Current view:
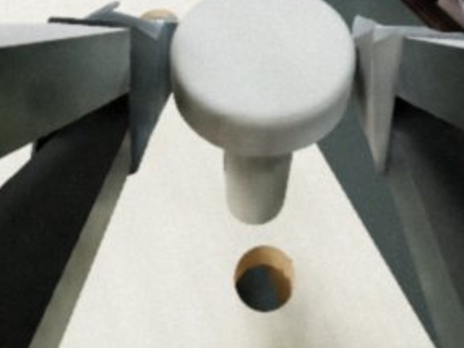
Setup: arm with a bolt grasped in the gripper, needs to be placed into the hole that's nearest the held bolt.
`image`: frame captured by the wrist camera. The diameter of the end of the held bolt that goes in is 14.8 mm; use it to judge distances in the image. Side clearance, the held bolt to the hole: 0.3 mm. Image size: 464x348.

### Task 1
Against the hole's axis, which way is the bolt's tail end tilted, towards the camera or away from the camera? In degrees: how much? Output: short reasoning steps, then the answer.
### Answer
If it were straight, the bolt would be seen about 27° from end-on
It's seen about 28° from end-on
Its tail end leans 28 - 27 = 1° away from the camera, so its bottom points towards the camera
Final answer: Away, 1°
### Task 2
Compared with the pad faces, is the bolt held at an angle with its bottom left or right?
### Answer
Right
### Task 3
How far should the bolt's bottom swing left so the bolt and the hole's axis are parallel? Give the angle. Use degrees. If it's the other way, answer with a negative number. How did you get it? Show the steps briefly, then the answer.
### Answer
Bottom at [255, 196]
50 mm back along its center line: [263, 59]
If it were straight, that would be at [267, 63]
The difference has a component of 4.4 px left
At about 5.4 px/mm, that's 4.4 / 5.4 = 0.8 mm
Its tail end leans asin(0.8 / 50) = 1° that way, so its bottom points right
Final answer: 1
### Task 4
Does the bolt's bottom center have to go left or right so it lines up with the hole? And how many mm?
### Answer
Right, 4.6 mm
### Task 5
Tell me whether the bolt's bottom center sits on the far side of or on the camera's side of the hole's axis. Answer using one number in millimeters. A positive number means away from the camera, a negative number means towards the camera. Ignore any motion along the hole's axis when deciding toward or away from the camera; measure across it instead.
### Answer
10.0
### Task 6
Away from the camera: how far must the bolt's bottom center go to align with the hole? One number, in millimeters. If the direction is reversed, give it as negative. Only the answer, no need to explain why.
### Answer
-10.0
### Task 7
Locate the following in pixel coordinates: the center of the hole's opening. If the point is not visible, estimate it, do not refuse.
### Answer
[265, 277]
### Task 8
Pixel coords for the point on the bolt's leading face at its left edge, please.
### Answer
[225, 193]
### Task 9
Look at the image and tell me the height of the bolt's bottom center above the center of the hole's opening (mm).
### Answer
21.0 mm
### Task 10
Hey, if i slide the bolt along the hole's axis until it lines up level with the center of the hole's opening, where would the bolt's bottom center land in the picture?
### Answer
[252, 235]
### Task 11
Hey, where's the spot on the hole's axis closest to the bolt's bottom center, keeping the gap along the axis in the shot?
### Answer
[270, 240]
